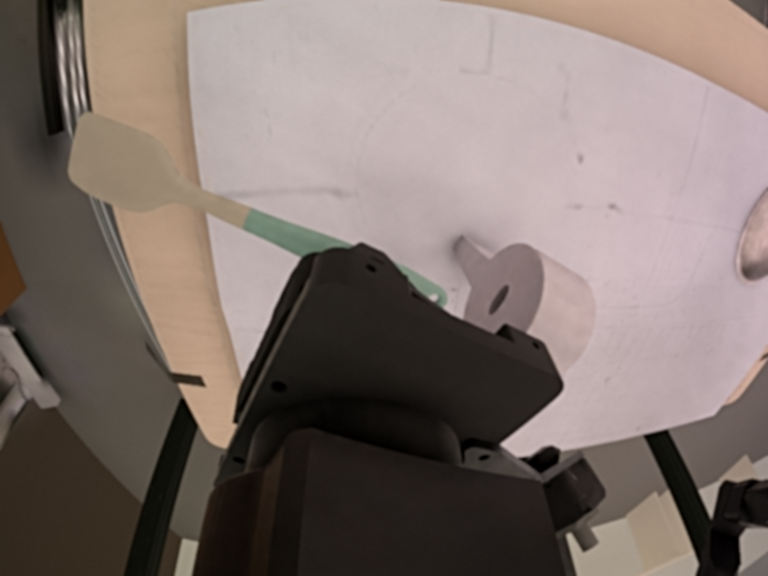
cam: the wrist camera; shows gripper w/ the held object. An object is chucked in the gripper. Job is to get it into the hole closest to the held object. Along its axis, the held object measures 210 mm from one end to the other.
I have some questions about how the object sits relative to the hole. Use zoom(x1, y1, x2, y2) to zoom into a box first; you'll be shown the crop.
zoom(410, 250, 550, 390)
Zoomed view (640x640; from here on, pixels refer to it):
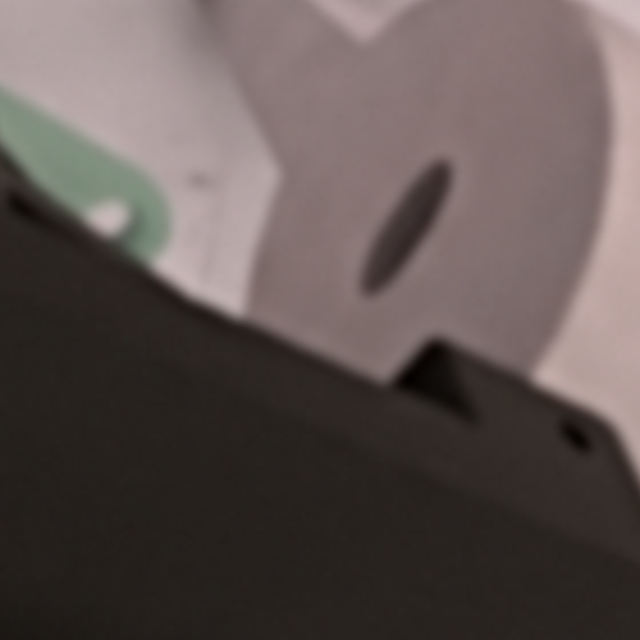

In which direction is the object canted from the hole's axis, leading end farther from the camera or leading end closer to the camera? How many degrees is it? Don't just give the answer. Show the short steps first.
If it were straight, the object would be seen about 63° from end-on
It's seen about 64° from end-on
Its back end leans 64 - 63 = 1° farther from the camera, so its leading end points closer to the camera
=> 1 degree closer
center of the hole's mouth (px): (405, 228)
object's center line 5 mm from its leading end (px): (128, 230)
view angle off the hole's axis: 56 degrees
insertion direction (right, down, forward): [0.89, 0.36, 0.29]
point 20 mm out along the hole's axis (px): (274, 168)
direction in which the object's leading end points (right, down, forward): [0.88, 0.37, 0.29]
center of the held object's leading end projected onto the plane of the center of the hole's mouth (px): (364, 329)
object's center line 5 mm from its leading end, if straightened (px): (128, 230)
